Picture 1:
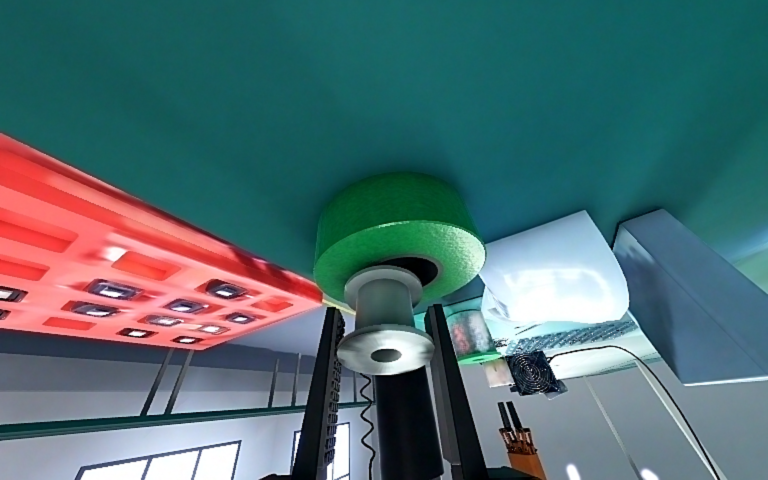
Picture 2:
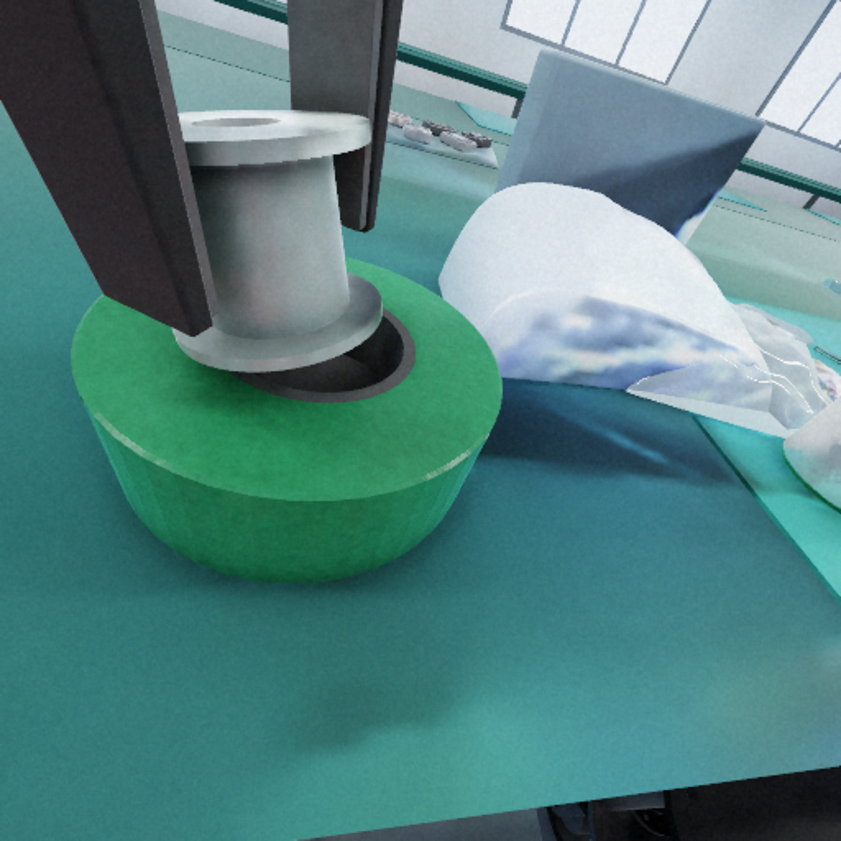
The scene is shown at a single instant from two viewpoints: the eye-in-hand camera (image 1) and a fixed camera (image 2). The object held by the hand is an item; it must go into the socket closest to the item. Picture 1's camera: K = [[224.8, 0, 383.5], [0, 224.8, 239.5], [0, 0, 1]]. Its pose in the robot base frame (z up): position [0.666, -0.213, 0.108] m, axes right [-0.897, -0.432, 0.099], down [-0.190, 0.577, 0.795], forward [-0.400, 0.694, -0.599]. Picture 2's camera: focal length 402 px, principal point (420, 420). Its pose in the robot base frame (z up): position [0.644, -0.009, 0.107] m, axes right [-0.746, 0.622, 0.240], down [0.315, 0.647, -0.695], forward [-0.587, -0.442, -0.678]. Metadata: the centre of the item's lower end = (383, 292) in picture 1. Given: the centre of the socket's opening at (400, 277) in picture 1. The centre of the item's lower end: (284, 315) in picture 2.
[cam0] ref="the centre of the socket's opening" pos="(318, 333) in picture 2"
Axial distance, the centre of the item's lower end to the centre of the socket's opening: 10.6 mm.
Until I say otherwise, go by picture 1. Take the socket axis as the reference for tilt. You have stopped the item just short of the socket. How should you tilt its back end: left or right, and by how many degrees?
Right, 2°

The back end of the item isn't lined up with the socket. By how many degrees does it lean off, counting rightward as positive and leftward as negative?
-2°

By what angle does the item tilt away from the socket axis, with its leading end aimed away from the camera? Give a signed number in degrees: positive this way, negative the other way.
14

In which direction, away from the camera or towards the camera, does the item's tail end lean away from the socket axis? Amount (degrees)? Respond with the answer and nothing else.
14 degrees towards

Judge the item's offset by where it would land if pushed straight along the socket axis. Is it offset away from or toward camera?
Toward

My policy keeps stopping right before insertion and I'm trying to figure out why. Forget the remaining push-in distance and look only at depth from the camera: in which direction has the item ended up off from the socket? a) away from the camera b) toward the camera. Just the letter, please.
b
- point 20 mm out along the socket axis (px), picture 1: (405, 305)
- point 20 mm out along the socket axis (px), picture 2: (324, 269)
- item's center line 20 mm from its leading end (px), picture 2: (263, 232)
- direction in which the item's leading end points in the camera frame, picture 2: [0.00, 0.75, 0.67]
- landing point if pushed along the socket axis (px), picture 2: (283, 349)
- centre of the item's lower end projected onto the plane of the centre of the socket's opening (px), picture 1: (381, 277)

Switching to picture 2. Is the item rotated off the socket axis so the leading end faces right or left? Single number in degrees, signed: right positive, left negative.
13
